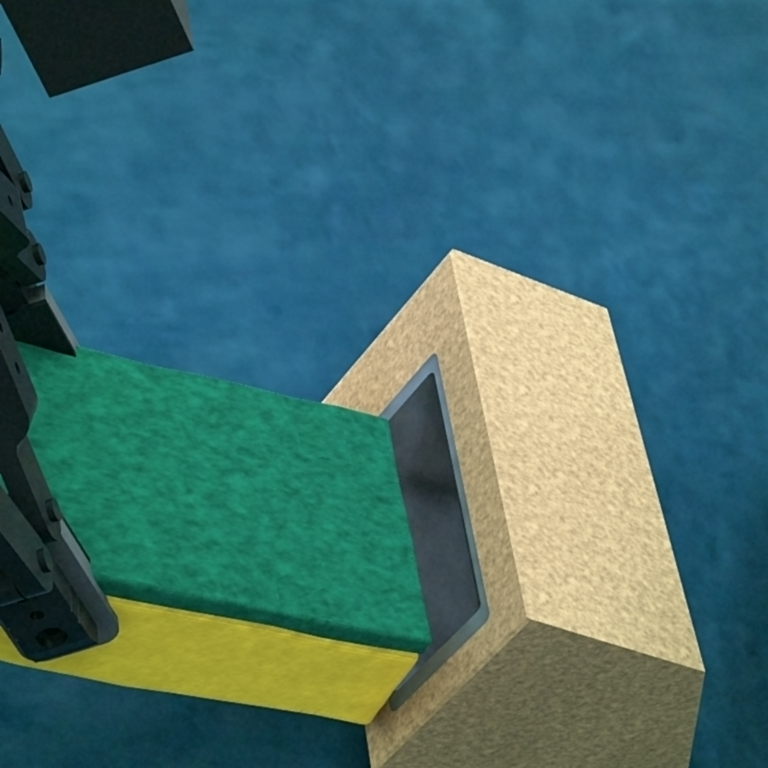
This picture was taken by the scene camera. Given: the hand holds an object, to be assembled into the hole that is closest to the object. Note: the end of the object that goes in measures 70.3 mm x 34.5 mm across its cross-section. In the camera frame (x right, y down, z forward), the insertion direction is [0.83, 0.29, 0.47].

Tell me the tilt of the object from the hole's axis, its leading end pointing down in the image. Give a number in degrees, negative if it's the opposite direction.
-5
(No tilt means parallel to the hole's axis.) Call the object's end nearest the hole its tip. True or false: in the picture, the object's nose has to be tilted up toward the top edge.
False
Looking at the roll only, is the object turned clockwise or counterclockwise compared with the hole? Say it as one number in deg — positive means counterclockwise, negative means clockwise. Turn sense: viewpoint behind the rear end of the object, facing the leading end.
1
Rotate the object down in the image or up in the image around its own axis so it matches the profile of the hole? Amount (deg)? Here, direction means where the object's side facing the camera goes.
down, 1 degree
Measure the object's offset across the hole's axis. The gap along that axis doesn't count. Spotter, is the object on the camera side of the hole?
No
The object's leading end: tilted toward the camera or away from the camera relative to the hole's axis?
toward
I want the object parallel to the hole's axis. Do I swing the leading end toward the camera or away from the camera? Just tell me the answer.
away
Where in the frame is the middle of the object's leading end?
(382, 569)
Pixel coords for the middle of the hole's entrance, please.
(412, 529)
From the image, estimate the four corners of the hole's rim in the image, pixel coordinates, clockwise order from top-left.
(434, 368), (481, 607), (390, 698), (353, 460)
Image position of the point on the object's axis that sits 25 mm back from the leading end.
(286, 550)
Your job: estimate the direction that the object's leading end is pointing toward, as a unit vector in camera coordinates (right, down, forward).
[0.89, 0.21, 0.41]
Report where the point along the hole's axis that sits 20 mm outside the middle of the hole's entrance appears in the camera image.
(341, 507)
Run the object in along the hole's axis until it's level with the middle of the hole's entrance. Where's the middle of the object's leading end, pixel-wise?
(391, 572)
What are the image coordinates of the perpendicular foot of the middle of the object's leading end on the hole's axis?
(403, 526)
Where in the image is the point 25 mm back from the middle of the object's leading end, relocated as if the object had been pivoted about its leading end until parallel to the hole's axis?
(292, 542)
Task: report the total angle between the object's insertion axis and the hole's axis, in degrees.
7 degrees
